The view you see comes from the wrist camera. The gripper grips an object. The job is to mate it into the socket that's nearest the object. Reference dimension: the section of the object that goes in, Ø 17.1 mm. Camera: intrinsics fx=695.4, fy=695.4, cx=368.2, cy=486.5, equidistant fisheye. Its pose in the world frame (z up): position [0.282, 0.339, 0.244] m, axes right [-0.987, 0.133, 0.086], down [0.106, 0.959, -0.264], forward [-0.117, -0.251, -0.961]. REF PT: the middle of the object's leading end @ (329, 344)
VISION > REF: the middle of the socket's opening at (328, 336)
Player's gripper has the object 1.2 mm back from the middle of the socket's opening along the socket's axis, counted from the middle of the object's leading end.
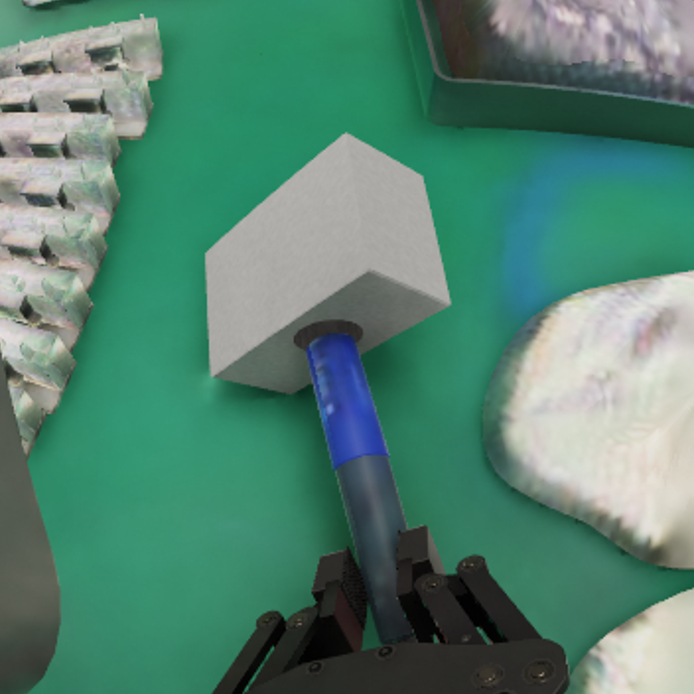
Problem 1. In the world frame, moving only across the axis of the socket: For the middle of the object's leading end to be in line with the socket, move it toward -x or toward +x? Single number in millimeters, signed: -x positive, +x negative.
-0.4
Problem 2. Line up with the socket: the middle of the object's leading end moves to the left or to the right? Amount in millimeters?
left, 0.1 mm
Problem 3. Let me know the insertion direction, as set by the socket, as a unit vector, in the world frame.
[0.00, -1.00, 0.00]
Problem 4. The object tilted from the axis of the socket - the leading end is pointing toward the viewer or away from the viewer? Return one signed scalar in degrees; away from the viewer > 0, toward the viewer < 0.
1
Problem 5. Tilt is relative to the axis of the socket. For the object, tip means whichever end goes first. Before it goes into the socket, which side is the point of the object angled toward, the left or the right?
It's angled toward the left.
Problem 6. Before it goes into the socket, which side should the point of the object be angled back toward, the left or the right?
It should be angled back toward the right.
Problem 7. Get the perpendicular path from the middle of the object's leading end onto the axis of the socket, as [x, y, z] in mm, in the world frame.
[0.4, 0.0, 3.0]
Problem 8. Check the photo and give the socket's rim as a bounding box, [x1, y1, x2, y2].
[293, 319, 363, 352]
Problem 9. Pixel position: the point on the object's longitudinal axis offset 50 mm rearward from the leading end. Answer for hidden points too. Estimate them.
(368, 488)
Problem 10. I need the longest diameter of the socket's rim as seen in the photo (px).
70 px
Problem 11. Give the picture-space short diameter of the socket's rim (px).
32 px
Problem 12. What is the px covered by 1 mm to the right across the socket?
3.1
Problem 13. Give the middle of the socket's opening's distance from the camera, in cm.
22.4 cm
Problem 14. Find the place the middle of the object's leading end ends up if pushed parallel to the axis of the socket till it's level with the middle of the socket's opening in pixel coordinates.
(329, 341)
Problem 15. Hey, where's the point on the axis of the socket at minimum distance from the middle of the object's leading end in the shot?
(329, 340)
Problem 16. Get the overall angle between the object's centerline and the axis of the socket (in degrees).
7°
